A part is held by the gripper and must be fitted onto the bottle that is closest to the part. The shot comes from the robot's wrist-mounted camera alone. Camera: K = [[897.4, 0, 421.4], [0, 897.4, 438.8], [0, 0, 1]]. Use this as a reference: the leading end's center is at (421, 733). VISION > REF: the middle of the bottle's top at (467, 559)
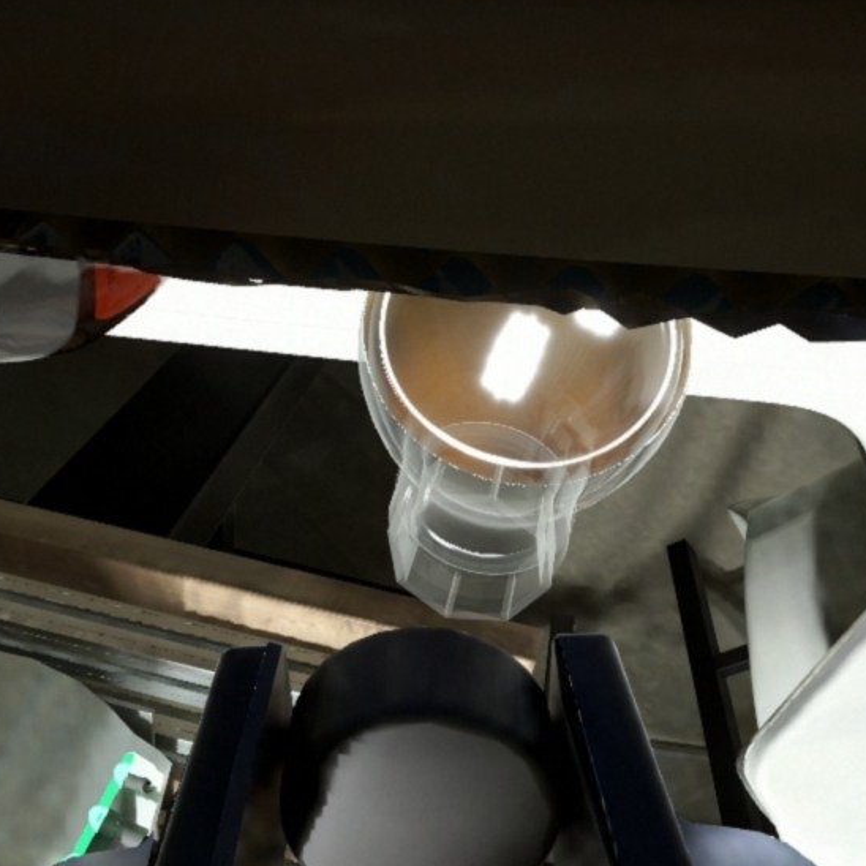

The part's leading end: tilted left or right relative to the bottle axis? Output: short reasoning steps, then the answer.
Leading end at (421, 733)
10 mm back along its center line: (421, 800)
If it were straight, that would be at (402, 809)
The difference has a component of 16.1 px right
At about 9.55 px/mm, that's 16.1 / 9.55 = 1.7 mm
Its tail end leans asin(1.7 / 10) = 10° that way, so its leading end points left
=> Left
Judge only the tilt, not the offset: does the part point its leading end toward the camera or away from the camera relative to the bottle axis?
Away
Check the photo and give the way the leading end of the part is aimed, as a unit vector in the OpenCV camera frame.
[0.00, -0.40, 0.92]
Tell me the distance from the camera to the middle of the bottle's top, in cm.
13.1 cm
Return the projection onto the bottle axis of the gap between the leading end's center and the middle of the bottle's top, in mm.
31.8 mm
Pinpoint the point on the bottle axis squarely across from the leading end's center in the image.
(424, 736)
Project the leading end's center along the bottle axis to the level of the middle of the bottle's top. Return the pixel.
(465, 557)
